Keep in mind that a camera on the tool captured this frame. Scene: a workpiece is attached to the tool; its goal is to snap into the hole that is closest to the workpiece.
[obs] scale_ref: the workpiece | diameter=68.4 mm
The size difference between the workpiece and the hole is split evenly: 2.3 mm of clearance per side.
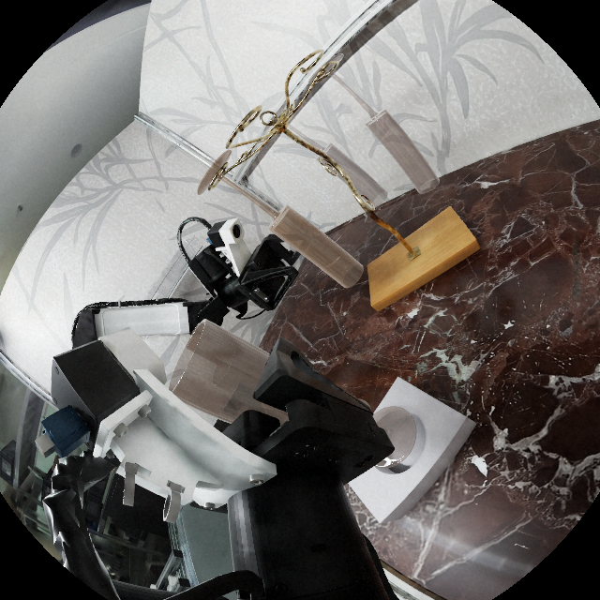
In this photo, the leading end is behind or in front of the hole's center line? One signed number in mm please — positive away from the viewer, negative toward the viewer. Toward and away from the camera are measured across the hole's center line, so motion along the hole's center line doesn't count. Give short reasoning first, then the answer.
Leading end at (387, 436), hole at (395, 441)
Gap along the axis ≈ 9.5 mm
Pushed straight in, it lands at (392, 438)
Its miss has a component of 3.7 px away from the viewer
Scale that way ≈ 0.75 px/mm
Offset = 3.7 / 0.75 = 4.9 mm
=> +4.9
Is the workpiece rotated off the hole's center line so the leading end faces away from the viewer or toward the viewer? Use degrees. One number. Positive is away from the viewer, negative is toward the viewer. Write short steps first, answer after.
If it were straight, the workpiece would be seen about 34° from end-on
It's seen about 33° from end-on
Its rear end leans 34 - 33 = 1° toward the viewer, so its leading end points away from the viewer
=> +1
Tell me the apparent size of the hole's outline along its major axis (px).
67 px
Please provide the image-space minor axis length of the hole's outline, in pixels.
55 px
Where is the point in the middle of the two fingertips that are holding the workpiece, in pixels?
(264, 368)
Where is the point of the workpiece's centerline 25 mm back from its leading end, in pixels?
(374, 433)
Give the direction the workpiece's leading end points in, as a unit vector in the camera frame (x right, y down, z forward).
[0.76, 0.52, 0.40]
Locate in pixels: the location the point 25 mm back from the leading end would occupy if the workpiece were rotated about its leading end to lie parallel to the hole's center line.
(374, 432)
